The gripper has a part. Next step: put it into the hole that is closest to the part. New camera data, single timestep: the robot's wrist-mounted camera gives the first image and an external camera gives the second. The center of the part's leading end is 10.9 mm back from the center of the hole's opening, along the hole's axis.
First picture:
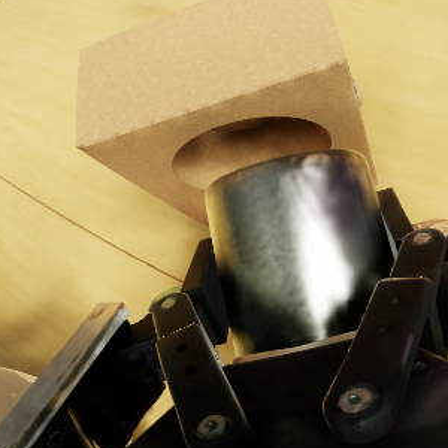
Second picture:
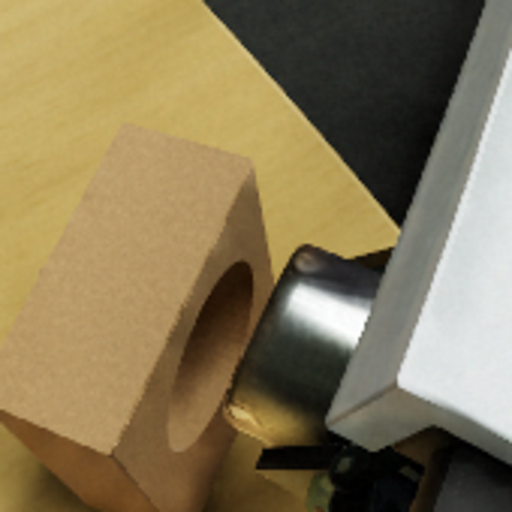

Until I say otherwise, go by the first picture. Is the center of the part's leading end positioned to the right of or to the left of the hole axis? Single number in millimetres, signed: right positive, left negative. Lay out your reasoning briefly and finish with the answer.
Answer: Leading end at (284, 173), hole at (252, 159)
Gap along the axis ≈ 10.9 mm
Pushed straight in, it lands at (278, 145)
Its miss has a component of 27.7 px right
Scale that way ≈ 2.77 px/mm
Offset = 27.7 / 2.77 = 10.0 mm
Answer: 10.0
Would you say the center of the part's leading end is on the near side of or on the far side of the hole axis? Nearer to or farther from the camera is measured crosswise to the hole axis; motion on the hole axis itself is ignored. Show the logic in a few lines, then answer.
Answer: The first picture: leading end at (284, 173), hole at (252, 159)
The second picture: leading end at (260, 329), hole at (213, 357)
Let g be the gap along the axis, d the offset away from the first picture's camera, and s the offset to the right in the first picture
s ≈ 10.0 mm
In the first picture it looks 6.9 mm out along the axis: 0.91 g + 0.41 d - 0.01 s = 6.9
In the second picture it looks -12.2 mm across the axis (down is positive): 0.49 d - 0.87 s = -12.2
Solving: g = 10.9 mm, d = -7.1 mm
Answer: Near side
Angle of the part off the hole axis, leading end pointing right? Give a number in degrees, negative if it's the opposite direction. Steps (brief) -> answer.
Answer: Leading end at (284, 173)
50 mm back along its center line: (319, 315)
If it were straight, that would be at (317, 316)
The difference has a component of 2.4 px right
At about 3.11 px/mm, that's 2.4 / 3.11 = 0.8 mm
Its tail end leans asin(0.8 / 50) = 1° that way, so its leading end points left
Answer: -1
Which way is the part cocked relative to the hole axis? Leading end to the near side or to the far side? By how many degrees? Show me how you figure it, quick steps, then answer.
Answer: If it were straight, the part would be seen about 68° from end-on
It's seen about 79° from end-on
Its tail end leans 79 - 68 = 11° to the far side, so its leading end points to the near side
Answer: 11° to the near side
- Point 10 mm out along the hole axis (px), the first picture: (257, 183)
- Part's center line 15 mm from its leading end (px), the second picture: (307, 351)
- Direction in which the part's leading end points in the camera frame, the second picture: [-0.89, -0.41, 0.19]
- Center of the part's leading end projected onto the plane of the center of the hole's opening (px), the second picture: (226, 317)
